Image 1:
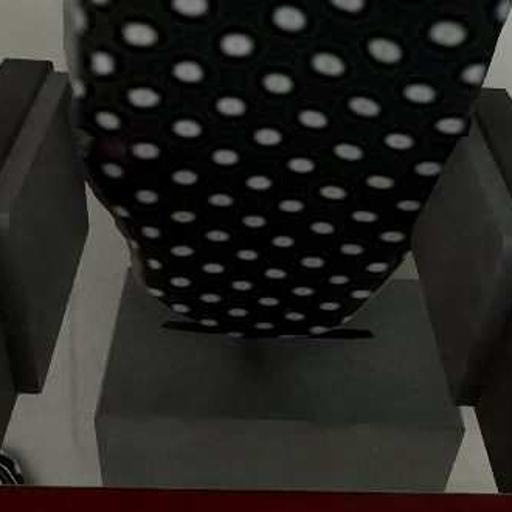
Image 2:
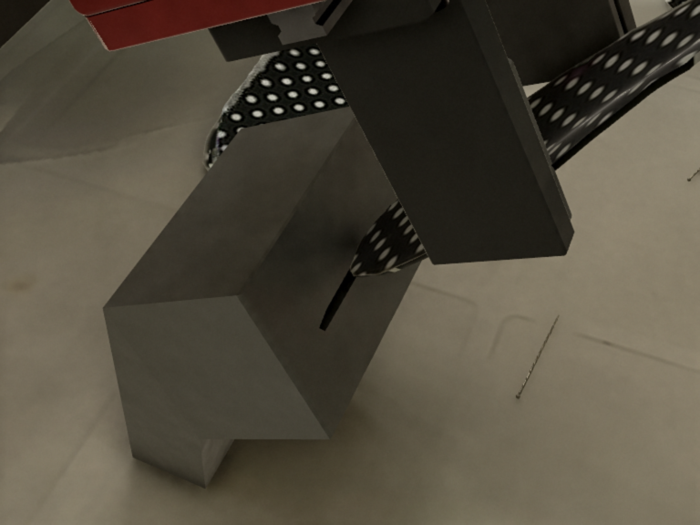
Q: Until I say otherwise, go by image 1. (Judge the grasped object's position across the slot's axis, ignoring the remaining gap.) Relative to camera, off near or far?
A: Near
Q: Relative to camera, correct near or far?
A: Far
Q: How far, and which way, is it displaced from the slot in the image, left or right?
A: 2.6 mm left
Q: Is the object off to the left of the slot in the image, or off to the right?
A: It's off to the left.
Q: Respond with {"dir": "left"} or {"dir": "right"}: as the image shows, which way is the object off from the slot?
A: {"dir": "left"}
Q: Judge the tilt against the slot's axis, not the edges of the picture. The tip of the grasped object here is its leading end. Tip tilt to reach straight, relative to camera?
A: 22° toward the camera.
